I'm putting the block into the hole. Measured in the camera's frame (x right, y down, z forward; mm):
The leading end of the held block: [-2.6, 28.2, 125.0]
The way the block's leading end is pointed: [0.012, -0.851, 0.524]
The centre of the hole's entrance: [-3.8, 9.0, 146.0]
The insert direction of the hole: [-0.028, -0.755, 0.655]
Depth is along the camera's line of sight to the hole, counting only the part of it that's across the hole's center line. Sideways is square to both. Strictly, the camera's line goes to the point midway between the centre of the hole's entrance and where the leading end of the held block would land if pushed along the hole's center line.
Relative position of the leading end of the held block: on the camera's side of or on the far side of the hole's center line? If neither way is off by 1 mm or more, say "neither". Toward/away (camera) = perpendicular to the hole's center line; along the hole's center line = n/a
camera's side
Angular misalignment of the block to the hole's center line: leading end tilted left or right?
right
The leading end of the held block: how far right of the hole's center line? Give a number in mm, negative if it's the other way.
0
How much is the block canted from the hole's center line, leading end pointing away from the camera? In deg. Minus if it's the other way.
-9
